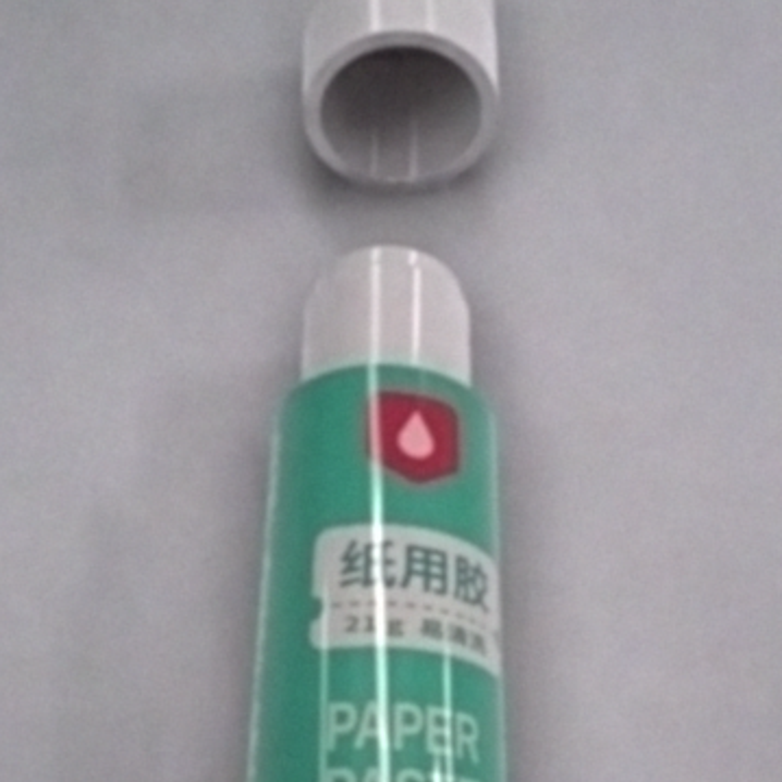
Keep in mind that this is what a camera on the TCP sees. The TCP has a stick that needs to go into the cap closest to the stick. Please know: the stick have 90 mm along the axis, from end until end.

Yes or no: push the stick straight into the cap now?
No. Move the stick 1.9 mm right and 2.4 mm closer to the camera. Then guide it straight in.
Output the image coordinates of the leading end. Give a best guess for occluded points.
(387, 298)
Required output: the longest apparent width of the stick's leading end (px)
146
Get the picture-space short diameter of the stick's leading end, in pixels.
99
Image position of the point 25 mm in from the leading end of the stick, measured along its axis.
(383, 475)
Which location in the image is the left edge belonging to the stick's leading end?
(314, 297)
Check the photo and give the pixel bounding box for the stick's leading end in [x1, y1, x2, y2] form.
[314, 245, 460, 344]
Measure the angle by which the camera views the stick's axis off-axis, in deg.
49.1
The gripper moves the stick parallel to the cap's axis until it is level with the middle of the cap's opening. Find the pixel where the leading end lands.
(386, 133)
